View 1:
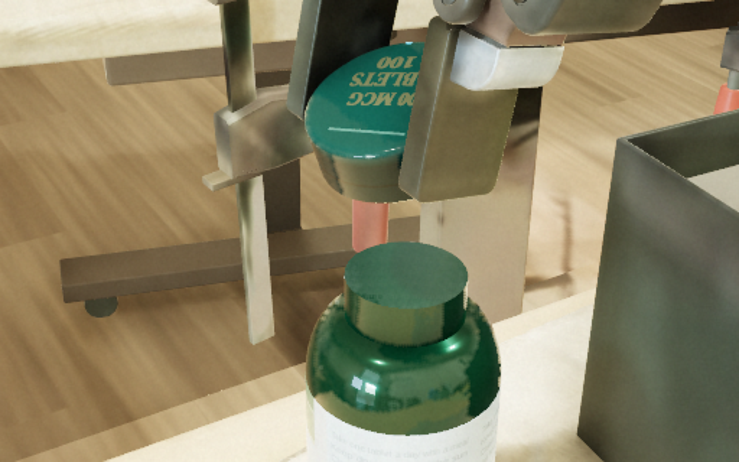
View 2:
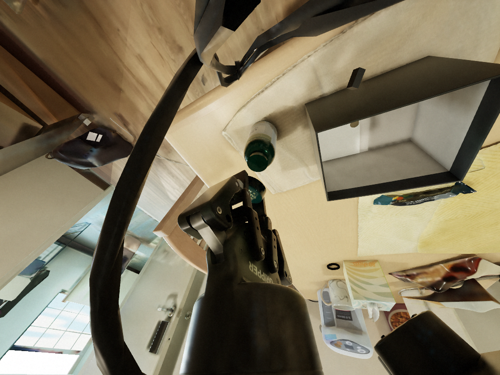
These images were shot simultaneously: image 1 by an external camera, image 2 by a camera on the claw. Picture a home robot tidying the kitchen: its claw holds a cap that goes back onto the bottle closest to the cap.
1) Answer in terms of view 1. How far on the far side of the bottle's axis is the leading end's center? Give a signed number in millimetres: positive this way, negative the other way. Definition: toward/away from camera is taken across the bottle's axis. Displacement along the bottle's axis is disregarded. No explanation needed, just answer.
-8.1

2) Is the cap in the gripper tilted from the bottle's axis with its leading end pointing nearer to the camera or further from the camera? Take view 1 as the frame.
Further

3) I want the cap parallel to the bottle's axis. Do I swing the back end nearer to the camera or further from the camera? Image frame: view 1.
Further
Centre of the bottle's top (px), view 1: x=406, y=273
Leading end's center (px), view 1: x=406, y=143
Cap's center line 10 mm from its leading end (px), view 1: x=394, y=108
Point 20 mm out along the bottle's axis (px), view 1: x=408, y=202
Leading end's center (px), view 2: x=252, y=186
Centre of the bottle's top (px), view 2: x=257, y=163
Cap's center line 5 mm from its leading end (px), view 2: x=250, y=188
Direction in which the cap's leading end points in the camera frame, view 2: [0.43, -0.74, 0.52]
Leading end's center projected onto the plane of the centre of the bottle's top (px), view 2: x=255, y=168
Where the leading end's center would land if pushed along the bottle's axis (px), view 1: x=401, y=291

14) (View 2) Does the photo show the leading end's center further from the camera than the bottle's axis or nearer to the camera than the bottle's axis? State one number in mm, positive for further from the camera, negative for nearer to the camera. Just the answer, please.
8.1
